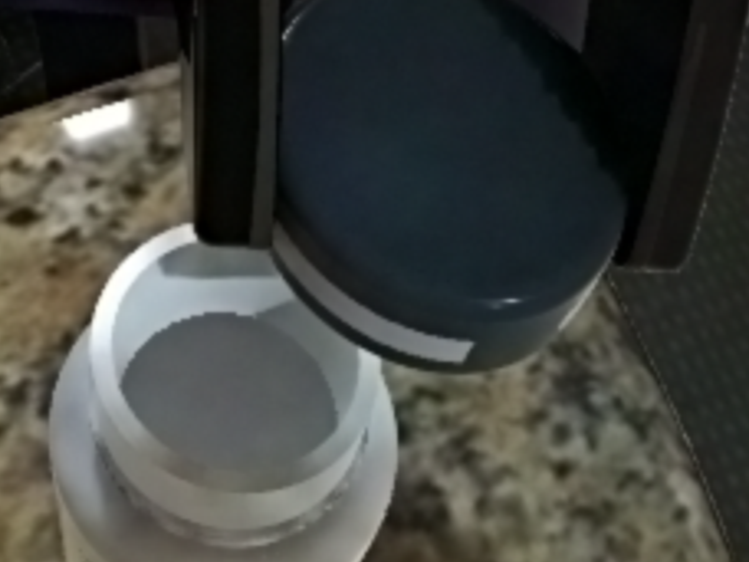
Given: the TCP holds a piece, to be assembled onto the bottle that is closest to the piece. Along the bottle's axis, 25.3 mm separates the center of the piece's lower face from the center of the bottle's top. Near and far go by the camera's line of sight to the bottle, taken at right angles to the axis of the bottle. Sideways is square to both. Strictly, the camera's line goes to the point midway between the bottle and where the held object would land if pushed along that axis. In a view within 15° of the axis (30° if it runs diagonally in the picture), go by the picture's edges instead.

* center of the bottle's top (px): (236, 348)
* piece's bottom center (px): (423, 197)
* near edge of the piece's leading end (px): (394, 365)
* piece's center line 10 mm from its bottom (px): (442, 142)
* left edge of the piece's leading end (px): (248, 145)
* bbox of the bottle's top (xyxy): [90, 219, 379, 493]
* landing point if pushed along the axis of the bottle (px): (387, 320)
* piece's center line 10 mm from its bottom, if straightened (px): (438, 137)
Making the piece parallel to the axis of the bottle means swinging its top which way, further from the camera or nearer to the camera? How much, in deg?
further, 3°
